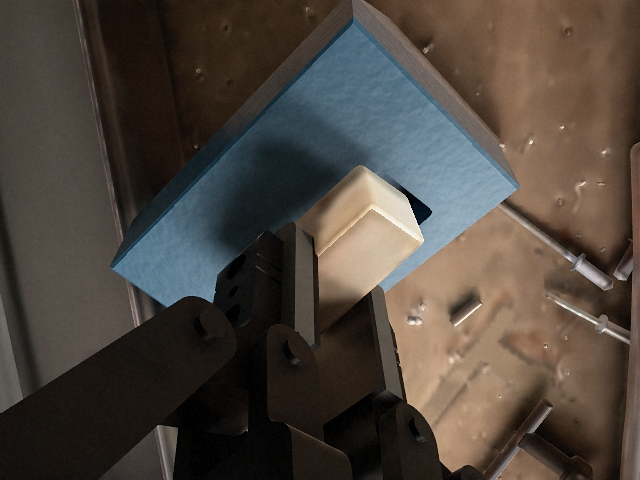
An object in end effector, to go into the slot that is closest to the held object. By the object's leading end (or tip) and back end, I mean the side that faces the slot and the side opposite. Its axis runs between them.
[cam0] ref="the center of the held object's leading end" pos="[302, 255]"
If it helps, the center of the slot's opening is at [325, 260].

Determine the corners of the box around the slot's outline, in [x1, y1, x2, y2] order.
[225, 164, 435, 341]

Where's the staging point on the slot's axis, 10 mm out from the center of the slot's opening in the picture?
[325, 281]

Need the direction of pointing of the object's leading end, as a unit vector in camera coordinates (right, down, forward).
[-0.09, -0.55, 0.83]

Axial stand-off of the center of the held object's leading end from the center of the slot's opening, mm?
12.6 mm

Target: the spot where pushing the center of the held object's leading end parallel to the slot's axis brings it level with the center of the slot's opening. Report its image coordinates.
[304, 229]

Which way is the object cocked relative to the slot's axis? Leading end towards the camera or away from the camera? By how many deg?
towards, 1°

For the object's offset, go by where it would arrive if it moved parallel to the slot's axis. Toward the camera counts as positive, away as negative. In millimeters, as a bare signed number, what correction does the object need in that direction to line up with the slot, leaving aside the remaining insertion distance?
-9.8

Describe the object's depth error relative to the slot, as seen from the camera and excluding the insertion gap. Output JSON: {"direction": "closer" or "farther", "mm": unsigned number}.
{"direction": "closer", "mm": 9.8}

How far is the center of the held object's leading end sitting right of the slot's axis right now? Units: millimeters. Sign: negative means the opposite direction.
-6.1

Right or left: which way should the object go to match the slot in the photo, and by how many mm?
Right, 6.1 mm
